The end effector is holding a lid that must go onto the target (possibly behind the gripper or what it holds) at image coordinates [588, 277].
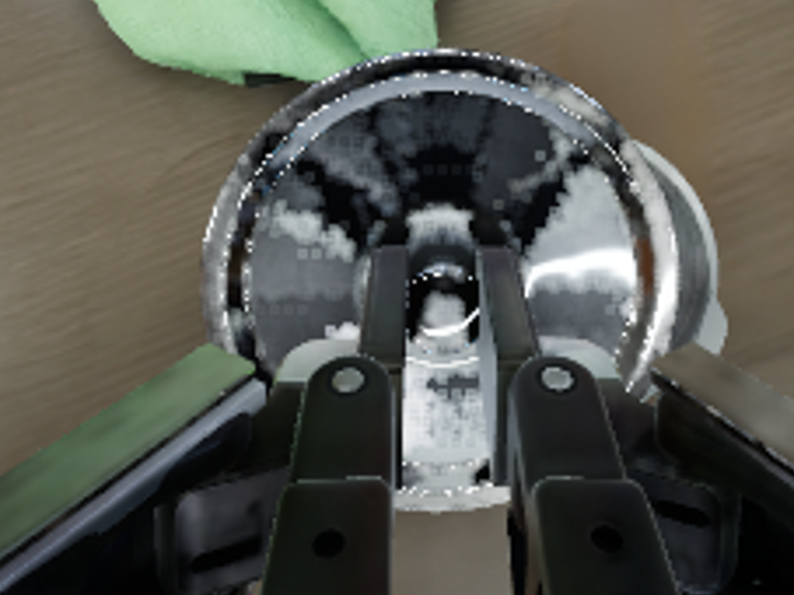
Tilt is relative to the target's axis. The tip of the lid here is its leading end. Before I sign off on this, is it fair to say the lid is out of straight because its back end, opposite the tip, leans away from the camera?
Yes
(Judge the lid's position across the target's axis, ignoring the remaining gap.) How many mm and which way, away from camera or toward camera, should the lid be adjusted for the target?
17 mm away from the camera.
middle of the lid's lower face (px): (442, 281)
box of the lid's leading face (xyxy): [203, 48, 674, 502]
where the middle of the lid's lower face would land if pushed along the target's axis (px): (441, 253)
